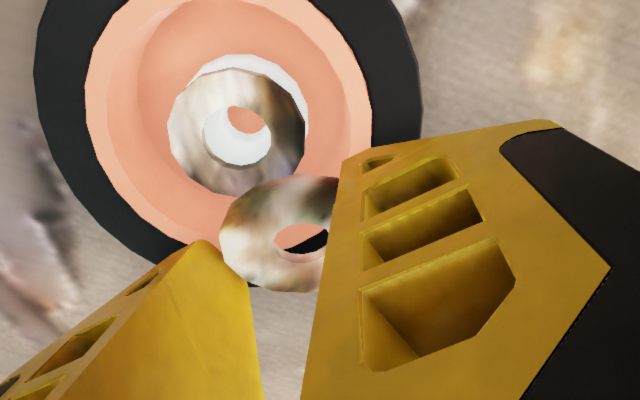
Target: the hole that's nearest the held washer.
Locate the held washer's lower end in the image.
[302, 234]
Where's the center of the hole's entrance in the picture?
[228, 136]
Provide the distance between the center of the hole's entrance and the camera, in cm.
8.7 cm
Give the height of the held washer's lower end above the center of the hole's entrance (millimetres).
4.2
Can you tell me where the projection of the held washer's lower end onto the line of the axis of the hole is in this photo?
[224, 146]
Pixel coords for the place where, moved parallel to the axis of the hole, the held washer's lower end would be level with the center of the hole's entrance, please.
[303, 222]
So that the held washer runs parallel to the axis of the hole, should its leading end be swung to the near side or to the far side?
far side
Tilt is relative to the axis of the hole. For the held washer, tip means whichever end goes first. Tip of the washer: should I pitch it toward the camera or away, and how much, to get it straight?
Away, 8.9°
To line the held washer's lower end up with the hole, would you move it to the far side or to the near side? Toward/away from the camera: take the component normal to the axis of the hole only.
near side
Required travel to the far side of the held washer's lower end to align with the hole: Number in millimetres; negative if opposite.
-14.0
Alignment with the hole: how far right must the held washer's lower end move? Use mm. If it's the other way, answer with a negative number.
-17.0
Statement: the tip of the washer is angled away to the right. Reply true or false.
false
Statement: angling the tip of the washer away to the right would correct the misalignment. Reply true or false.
true
